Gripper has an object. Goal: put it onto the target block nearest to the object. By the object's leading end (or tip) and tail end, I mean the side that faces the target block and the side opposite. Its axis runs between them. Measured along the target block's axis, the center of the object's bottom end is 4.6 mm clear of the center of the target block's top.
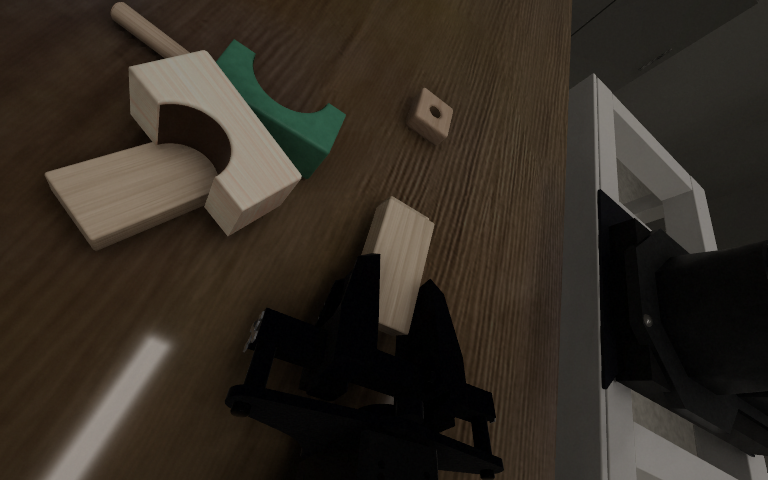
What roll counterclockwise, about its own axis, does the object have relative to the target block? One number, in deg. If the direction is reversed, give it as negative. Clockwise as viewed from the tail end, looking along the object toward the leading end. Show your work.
Across its leading end, its midline runs from (367, 326) to (398, 218)
Matched to the target block, that would run from (366, 325) to (399, 219)
So it's rolled about 1° counterclockwise
Final answer: 1

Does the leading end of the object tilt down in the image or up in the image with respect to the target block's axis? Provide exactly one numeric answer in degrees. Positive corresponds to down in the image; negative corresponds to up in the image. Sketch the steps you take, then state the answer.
Leading end at (383, 268)
10 mm back along its center line: (394, 264)
If it were straight, that would be at (395, 263)
The difference has a component of 1.1 px down in the image
At about 2.16 px/mm, that's 1.1 / 2.16 = 0.5 mm
Its tail end leans asin(0.5 / 10) = 3° that way, so its leading end points up in the image
Final answer: -3

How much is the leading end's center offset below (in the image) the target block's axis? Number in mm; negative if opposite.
4.9

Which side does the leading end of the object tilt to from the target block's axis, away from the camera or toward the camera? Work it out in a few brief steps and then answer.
If it were straight, the object would be seen about 36° from end-on
It's seen about 33° from end-on
Its tail end leans 36 - 33 = 3° toward the camera, so its leading end points away from the camera
Final answer: away

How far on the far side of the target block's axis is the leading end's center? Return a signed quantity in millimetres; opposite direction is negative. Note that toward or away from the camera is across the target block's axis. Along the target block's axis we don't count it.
-18.6

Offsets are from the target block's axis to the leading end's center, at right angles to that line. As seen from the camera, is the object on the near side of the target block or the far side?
near
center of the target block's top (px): (400, 249)
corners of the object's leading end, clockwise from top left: (376, 206), (419, 230), (392, 336), (340, 315)
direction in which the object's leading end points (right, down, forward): [-0.51, 0.25, 0.82]
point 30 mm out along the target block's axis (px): (437, 230)
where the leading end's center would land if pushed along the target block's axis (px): (379, 271)
